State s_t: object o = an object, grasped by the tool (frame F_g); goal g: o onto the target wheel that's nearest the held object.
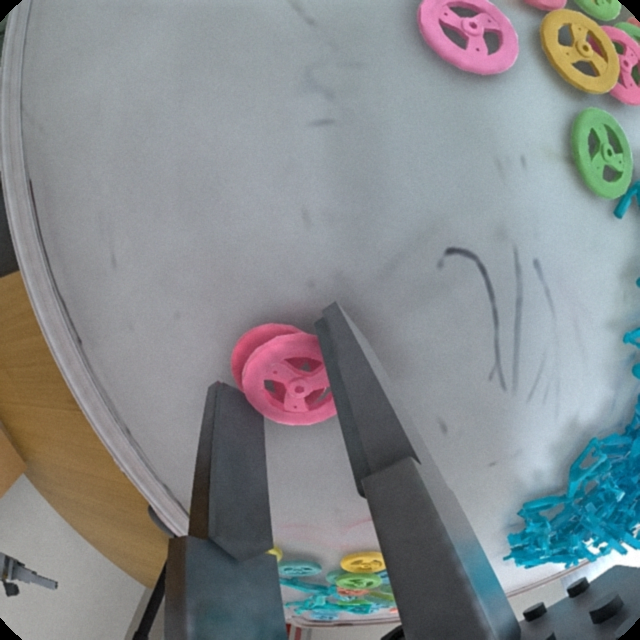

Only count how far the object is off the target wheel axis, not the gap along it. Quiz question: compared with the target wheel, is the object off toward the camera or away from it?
Toward it
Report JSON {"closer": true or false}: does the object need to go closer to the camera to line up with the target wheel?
{"closer": false}
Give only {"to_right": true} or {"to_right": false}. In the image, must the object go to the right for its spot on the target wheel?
{"to_right": false}
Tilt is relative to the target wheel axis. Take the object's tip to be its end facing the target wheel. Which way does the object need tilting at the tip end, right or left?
Right
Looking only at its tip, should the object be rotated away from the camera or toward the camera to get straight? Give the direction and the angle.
Away from the camera, 3.1°
